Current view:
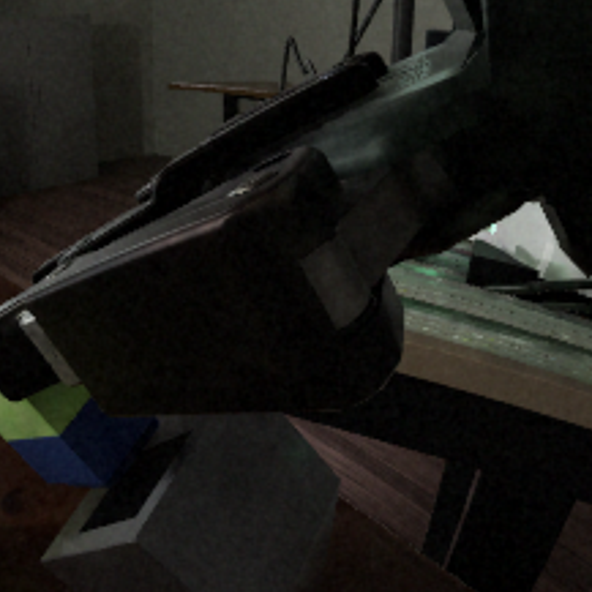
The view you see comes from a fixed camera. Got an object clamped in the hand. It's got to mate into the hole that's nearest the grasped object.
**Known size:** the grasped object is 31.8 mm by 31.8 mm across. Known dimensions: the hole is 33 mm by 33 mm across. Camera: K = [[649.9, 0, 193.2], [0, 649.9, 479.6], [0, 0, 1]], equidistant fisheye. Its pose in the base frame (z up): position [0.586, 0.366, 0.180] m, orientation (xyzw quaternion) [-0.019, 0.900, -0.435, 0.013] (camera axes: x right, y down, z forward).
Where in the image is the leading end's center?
(113, 454)

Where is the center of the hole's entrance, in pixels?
(133, 482)

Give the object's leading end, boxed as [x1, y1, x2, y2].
[65, 420, 164, 488]

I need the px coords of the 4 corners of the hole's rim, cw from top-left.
(132, 455), (194, 428), (135, 517), (77, 534)

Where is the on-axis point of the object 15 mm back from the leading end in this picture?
(82, 419)

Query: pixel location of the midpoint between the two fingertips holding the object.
(22, 332)

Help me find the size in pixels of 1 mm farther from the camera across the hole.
1.0

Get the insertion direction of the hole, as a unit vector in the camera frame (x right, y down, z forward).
[0.67, 0.66, 0.34]

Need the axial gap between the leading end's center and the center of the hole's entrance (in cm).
0.7

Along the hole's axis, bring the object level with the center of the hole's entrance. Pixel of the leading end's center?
(130, 470)

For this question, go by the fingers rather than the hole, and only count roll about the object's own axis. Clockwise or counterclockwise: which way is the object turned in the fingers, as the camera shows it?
clockwise

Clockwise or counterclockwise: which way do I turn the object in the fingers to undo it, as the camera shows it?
counterclockwise

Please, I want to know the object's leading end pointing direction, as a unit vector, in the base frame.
[-0.55, -0.02, -0.84]

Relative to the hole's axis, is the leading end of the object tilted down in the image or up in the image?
down

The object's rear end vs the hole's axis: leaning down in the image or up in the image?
up

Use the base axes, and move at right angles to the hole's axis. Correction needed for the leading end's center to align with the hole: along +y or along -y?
+y

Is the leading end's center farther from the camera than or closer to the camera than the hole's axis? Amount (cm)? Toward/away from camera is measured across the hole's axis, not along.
Can't tell exactly from this view: somewhere between 0.2 cm farther and 1.4 cm farther. A closer look or another angle would help.

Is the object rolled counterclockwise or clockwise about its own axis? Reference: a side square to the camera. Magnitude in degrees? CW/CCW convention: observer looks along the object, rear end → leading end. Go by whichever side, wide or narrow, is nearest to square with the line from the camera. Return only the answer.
27° counterclockwise

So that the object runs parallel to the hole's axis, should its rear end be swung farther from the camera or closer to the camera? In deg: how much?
11° farther

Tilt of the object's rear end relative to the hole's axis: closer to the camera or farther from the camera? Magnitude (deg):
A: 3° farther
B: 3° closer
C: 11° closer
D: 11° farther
C

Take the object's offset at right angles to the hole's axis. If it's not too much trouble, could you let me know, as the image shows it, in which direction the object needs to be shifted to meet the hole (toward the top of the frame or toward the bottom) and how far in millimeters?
Toward the bottom of the frame, 2 mm

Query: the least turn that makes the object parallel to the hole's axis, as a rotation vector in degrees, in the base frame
[6, 9, -4]
